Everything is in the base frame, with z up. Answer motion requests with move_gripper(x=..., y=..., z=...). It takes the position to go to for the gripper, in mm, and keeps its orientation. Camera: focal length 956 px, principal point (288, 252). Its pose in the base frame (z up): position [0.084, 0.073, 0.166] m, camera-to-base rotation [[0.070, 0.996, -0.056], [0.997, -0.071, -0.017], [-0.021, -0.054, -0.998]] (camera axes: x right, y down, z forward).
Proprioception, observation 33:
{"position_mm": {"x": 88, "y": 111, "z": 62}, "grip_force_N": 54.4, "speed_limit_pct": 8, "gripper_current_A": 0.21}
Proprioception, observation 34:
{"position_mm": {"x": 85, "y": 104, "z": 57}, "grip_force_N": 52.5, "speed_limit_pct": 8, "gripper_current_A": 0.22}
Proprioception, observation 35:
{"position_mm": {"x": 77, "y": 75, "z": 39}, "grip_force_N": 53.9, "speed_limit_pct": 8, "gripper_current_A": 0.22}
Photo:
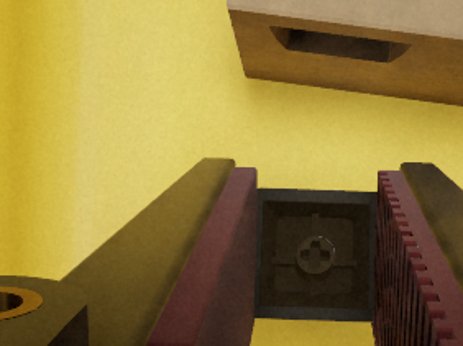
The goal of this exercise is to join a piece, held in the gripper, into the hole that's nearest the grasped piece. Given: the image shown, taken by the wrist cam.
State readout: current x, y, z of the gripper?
{"x": 77, "y": 75, "z": 39}
